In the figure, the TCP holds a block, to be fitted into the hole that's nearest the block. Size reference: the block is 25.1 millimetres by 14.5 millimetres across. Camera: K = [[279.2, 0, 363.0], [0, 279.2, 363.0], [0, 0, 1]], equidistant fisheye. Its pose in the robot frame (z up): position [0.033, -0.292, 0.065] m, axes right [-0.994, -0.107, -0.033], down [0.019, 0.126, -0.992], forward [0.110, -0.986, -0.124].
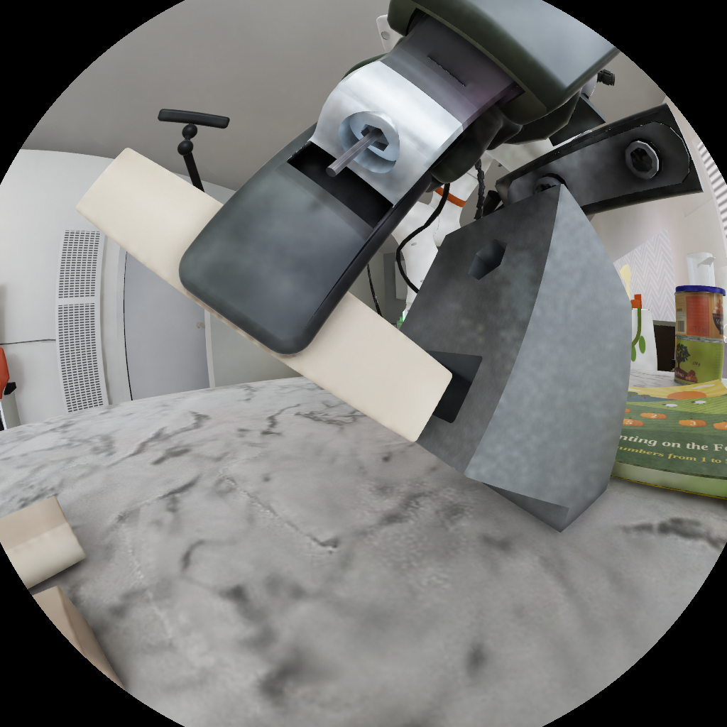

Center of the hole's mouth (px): (434,380)
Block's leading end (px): (403,398)
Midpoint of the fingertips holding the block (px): (243,317)
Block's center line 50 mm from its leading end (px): (202,259)
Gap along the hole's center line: 8 mm
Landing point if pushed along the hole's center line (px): (429,411)
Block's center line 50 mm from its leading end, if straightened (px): (187,282)
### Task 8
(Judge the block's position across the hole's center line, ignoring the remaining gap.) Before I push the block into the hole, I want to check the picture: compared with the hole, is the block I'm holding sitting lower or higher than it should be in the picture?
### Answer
lower
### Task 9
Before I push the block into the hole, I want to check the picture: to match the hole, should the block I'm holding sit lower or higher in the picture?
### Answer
higher
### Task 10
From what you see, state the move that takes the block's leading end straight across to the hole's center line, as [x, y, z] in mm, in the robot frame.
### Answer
[-1.9, -4.8, 6.2]
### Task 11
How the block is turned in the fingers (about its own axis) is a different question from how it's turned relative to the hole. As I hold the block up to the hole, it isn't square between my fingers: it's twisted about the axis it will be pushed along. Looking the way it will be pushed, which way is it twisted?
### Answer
Counterclockwise
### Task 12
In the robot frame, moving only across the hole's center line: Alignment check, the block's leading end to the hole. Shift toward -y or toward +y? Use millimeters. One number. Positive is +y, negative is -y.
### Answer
-5
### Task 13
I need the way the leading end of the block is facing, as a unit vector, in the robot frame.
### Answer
[-0.73, -0.33, -0.60]
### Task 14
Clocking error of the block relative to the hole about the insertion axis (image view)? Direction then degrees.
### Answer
CCW 3 deg
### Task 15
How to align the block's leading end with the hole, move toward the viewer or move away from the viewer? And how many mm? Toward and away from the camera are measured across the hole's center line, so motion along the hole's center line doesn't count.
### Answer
Away, 4 mm
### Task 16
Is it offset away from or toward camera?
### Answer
Toward
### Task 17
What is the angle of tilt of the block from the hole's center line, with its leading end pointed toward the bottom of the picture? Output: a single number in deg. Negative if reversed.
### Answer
6
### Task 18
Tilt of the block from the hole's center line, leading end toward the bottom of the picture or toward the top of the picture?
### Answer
Down
